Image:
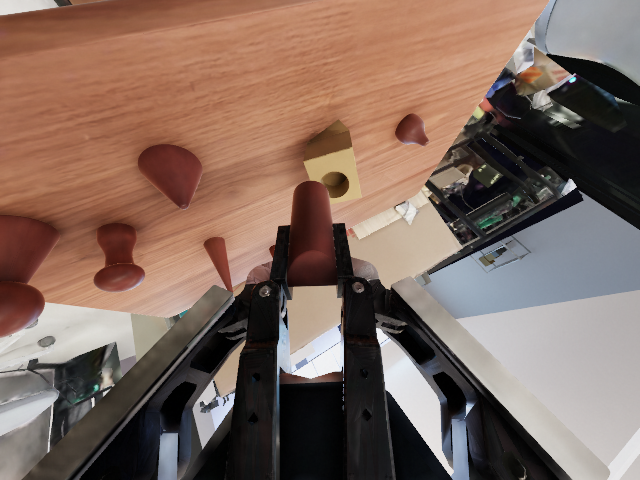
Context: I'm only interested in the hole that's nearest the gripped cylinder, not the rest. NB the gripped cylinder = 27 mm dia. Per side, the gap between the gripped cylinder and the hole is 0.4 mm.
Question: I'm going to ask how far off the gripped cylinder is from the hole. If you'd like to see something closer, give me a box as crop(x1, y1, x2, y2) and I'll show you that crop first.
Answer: crop(200, 100, 430, 330)
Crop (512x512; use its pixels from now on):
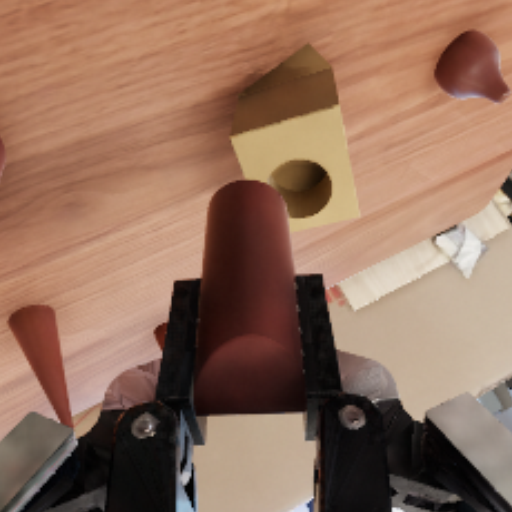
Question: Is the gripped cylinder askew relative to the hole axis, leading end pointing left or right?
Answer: Left
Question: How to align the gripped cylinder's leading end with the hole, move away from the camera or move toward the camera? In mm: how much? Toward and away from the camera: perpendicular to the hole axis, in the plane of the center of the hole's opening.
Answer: Away, 12.4 mm
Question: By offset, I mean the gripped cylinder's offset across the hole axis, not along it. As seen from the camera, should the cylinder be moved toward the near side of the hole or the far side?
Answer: far
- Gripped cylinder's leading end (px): (247,215)
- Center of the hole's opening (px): (299,190)
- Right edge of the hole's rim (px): (332,192)
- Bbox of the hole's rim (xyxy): [266, 159, 332, 218]
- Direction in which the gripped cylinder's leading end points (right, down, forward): [-0.04, -0.73, 0.68]
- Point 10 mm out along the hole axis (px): (299,203)
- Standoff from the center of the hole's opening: 38.4 mm
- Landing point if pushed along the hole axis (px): (254,160)
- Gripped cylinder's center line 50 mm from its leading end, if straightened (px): (232,326)
